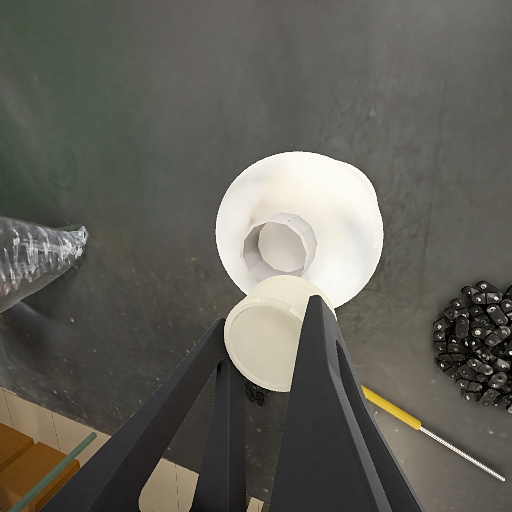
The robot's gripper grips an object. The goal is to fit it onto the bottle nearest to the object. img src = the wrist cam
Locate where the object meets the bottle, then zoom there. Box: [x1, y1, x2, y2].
[190, 190, 460, 460]
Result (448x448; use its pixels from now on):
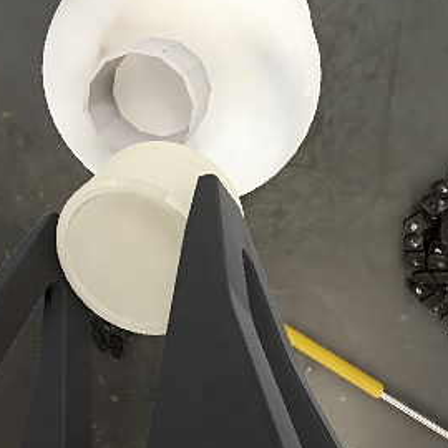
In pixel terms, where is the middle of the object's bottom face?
(164, 213)
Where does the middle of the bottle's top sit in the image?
(137, 107)
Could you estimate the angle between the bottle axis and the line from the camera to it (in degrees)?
22.9°
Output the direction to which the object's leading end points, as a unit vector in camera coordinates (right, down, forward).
[0.40, -0.21, 0.89]
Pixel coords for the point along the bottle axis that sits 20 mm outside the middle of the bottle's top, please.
(112, 129)
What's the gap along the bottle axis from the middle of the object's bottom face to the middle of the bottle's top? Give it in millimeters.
8 mm
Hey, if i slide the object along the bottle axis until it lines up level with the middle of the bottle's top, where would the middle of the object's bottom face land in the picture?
(171, 200)
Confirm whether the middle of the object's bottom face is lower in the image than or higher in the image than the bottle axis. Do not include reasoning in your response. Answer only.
lower
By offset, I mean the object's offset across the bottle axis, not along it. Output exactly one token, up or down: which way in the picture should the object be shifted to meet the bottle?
up
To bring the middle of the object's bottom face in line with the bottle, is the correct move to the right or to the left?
left
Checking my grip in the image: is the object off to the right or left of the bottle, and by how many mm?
Right, 10 mm
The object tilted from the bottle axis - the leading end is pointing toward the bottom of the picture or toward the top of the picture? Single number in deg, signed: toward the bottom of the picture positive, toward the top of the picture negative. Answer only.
2.7
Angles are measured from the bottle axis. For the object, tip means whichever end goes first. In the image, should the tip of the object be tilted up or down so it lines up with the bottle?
up
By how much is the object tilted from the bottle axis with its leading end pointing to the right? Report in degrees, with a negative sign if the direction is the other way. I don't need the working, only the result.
3.4
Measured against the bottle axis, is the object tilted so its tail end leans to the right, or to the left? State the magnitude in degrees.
left, 3.4°
